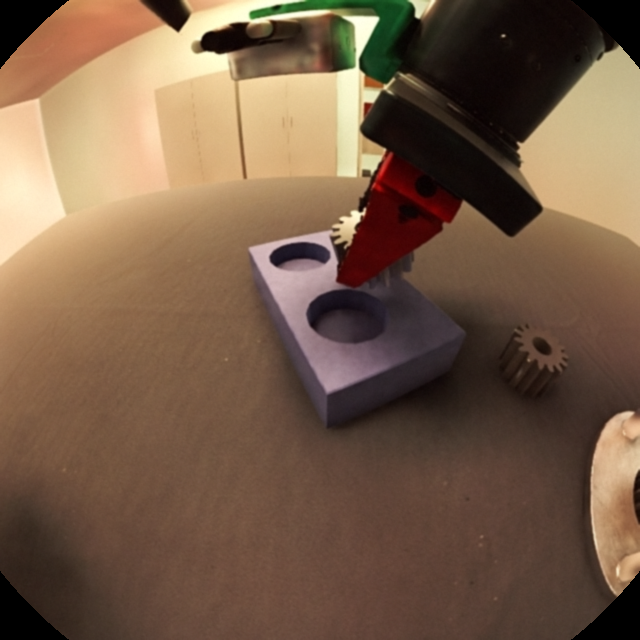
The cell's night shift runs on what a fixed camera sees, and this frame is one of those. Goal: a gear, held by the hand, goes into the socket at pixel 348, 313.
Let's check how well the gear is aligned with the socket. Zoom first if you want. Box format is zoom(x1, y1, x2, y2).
zoom(270, 190, 500, 420)
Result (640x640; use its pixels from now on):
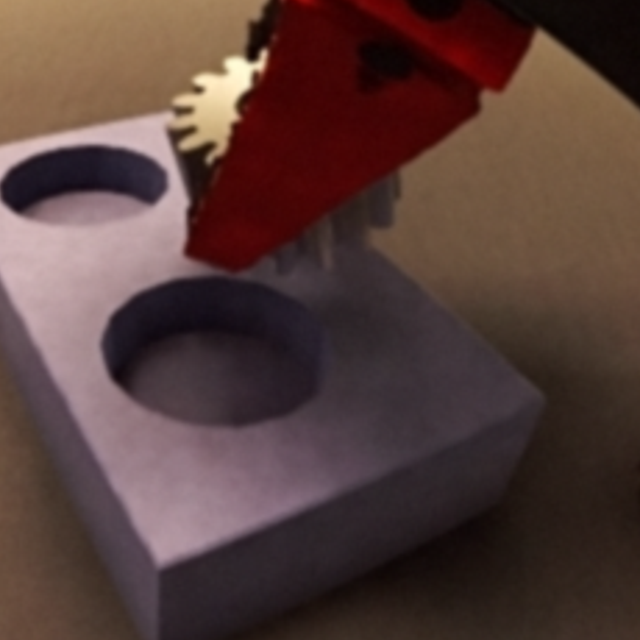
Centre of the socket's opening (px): (217, 342)
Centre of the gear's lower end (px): (297, 203)
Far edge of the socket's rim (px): (228, 276)
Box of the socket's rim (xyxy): [101, 276, 333, 426]
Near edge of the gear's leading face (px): (299, 276)
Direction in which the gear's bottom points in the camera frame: [0.28, 0.62, 0.73]
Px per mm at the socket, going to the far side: 3.4
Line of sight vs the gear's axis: 51°
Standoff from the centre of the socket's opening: 16 mm
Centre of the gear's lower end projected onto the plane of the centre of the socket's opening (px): (289, 268)
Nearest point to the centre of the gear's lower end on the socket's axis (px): (222, 272)

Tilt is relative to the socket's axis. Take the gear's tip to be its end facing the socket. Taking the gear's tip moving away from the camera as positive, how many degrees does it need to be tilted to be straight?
-11°

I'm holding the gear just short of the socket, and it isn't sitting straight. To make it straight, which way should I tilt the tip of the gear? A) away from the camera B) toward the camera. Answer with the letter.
B

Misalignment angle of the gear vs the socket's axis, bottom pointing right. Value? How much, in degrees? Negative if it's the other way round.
14

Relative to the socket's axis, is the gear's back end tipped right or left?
Left

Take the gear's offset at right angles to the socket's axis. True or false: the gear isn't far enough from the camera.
False

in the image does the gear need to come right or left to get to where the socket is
left

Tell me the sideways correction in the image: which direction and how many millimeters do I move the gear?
Left, 13 mm
